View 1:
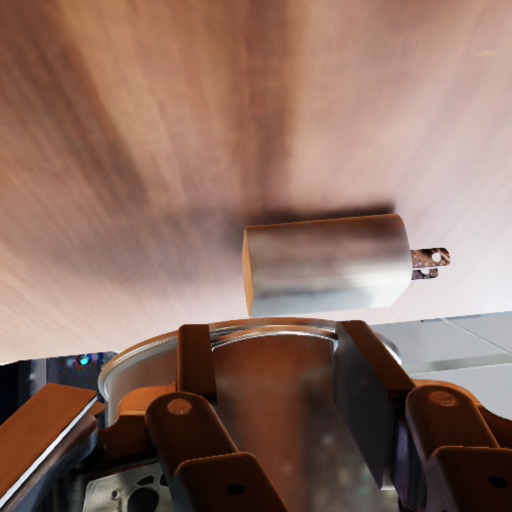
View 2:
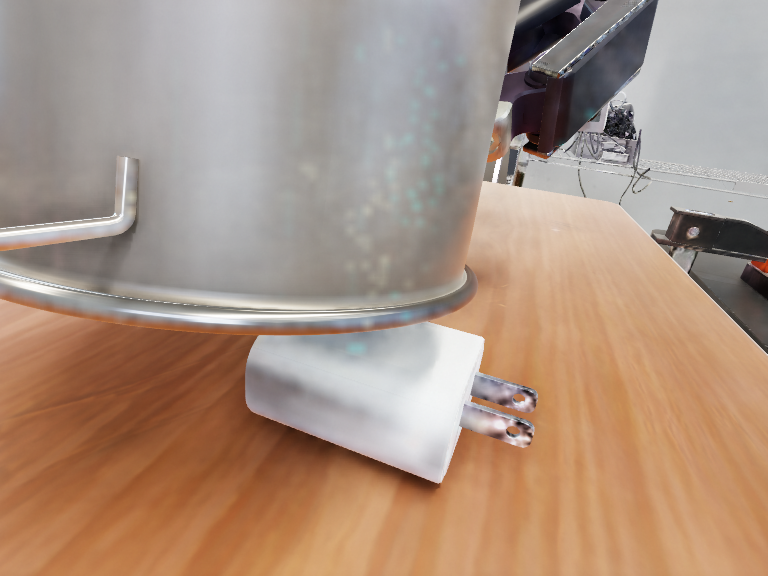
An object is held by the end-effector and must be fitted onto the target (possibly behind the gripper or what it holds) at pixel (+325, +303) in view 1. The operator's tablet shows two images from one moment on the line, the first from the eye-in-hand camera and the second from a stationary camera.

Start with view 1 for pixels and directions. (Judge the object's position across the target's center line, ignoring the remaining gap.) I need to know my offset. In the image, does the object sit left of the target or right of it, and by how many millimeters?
Left of it, 27 mm
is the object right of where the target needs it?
no
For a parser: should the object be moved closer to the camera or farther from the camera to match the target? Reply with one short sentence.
It should be moved closer to the camera.
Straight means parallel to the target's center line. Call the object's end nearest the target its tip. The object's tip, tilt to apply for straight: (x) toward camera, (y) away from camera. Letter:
x
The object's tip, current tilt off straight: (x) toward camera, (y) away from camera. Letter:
y
